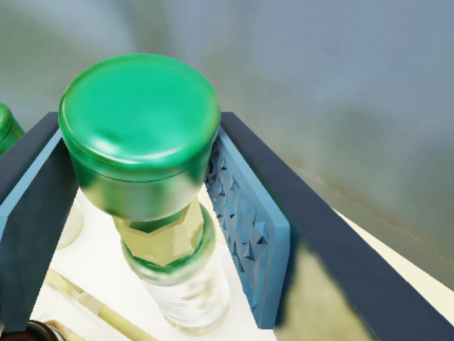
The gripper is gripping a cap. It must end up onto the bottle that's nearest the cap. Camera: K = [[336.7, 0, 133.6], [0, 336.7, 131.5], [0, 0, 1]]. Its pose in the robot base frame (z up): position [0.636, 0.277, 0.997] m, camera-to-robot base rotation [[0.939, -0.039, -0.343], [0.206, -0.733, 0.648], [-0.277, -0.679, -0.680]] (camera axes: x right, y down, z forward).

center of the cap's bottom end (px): (140, 162)
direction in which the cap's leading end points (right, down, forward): [0.03, 0.65, 0.76]
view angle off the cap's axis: 35°
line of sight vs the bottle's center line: 36°
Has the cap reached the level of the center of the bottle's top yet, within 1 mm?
no
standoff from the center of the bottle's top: 20.3 mm
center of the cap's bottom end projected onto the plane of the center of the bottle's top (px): (157, 203)
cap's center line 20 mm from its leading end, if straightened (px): (117, 107)
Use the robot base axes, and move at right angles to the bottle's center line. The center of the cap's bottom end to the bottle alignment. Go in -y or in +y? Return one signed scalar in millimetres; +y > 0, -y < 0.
+2.7
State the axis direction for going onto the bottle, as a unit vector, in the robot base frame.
[0.00, 0.00, -1.00]
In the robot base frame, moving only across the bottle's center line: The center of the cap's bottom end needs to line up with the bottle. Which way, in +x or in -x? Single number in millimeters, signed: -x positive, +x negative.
+3.2
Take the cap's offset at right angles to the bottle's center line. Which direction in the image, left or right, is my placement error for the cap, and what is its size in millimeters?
Right, 1.5 mm
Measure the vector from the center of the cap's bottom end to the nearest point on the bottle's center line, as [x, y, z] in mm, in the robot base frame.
[-3.2, 2.7, 0.0]
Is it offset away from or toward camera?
Toward
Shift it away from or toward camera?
Away
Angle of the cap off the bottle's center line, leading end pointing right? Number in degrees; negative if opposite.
-12
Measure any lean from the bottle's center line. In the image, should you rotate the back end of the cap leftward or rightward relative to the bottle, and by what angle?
Leftward, 12°
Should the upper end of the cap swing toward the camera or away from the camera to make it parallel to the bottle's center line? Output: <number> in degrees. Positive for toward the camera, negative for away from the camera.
-9
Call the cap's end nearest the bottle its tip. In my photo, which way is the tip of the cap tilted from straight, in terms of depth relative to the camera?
Away from the camera
